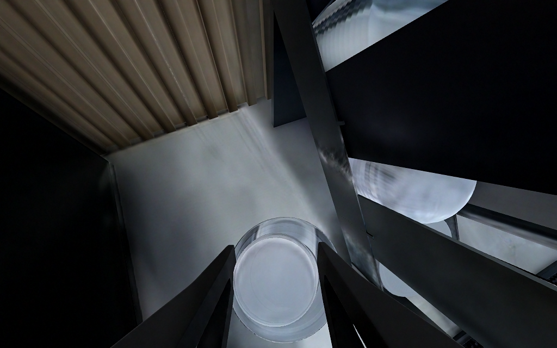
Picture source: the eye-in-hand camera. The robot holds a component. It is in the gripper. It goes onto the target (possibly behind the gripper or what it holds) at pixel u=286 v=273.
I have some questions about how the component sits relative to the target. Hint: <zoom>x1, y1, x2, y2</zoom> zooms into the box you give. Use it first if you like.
<zoom>200, 178, 370, 348</zoom>
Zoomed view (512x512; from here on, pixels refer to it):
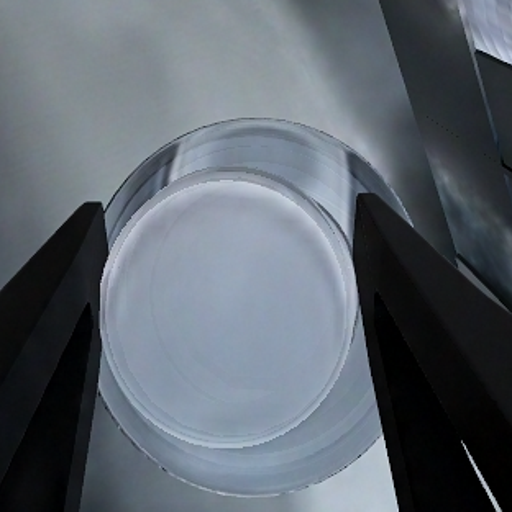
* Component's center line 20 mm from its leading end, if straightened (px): (231,284)
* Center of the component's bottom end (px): (230,284)
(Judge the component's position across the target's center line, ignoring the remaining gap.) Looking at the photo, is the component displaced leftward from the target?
Yes
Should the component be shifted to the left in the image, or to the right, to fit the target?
It should be shifted to the right.
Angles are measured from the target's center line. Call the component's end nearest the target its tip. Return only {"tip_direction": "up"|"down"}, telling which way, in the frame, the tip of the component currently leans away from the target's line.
{"tip_direction": "up"}
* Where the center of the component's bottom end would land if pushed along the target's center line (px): (230,284)
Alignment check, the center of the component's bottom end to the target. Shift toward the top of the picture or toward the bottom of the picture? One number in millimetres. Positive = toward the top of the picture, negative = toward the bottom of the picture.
-0.6
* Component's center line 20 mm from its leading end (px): (233,303)
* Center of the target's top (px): (259,288)
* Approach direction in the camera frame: [-0.02, 0.41, 0.91]
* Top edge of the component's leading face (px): (231,162)
